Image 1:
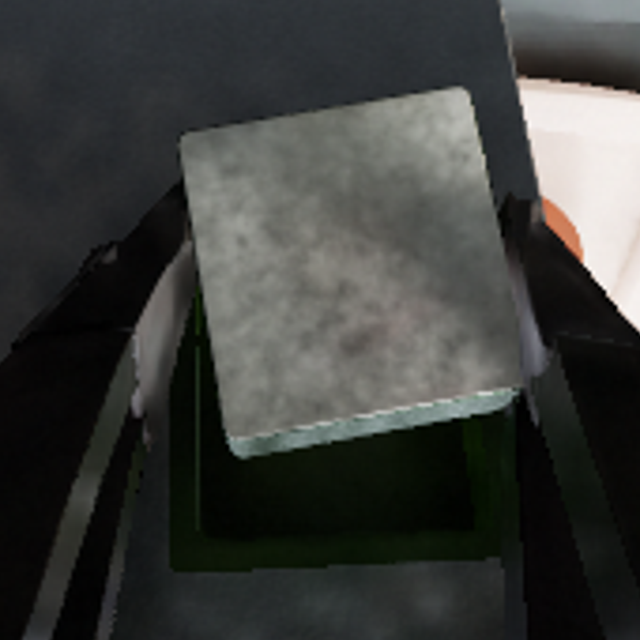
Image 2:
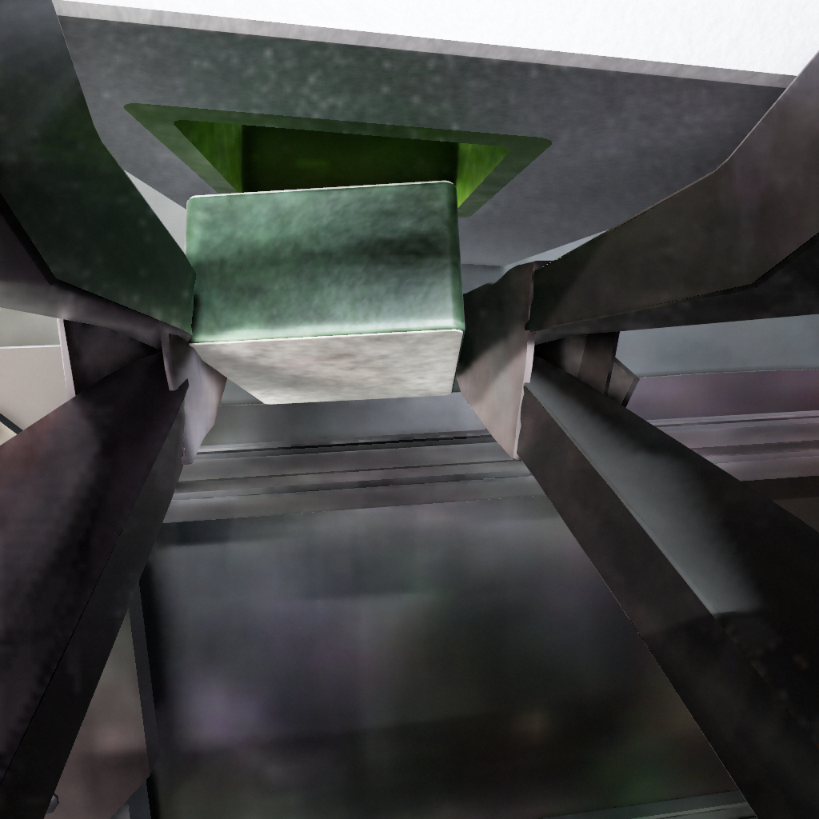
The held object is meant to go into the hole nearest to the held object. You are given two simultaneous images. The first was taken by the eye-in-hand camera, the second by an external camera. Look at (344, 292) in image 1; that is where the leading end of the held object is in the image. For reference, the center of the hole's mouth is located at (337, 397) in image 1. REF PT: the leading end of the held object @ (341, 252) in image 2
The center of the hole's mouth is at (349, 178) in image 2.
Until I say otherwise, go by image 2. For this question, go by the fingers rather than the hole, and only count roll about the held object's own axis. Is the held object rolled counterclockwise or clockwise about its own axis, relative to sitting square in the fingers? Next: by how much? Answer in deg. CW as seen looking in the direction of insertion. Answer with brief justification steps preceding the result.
Across its leading end, its midline runs from (232, 258) to (450, 245)
Square in the fingers, that would run from (226, 245) to (446, 258)
So it's rolled about 14° counterclockwise
Answer: 14 degrees counterclockwise
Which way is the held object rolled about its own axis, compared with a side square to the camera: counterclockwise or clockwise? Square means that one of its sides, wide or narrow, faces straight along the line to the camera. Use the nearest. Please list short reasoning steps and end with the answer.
Across its leading end, its midline runs from (232, 258) to (450, 245)
Square to the camera, that would run from (227, 250) to (449, 253)
So it's rolled about 8° counterclockwise
Answer: counterclockwise
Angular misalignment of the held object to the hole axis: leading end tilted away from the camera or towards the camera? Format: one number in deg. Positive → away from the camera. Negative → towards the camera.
21
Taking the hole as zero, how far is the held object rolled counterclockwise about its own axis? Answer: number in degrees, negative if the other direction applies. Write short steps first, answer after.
Across its leading end, its midline runs from (232, 258) to (450, 245)
Matched to the hole, that would run from (228, 251) to (449, 252)
So it's rolled about 7° counterclockwise
Answer: 7
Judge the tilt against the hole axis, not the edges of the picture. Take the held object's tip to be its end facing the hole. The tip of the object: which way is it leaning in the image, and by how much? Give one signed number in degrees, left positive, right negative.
3°
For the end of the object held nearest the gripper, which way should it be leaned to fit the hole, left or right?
left
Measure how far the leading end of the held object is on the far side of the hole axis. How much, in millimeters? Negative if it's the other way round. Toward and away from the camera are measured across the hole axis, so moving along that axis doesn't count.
10.6
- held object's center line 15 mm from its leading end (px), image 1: (349, 268)
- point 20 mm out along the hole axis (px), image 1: (347, 318)
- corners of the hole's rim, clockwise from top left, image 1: (195, 279), (457, 272), (496, 529), (197, 542)
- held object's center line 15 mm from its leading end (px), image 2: (343, 338)
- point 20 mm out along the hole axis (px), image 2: (345, 319)
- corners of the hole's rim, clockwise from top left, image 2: (168, 118), (513, 147), (453, 212), (243, 198)
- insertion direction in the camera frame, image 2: [0.05, -0.99, -0.16]
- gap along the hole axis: 9.1 mm
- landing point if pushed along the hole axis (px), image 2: (342, 194)
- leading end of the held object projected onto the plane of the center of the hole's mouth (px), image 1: (340, 328)
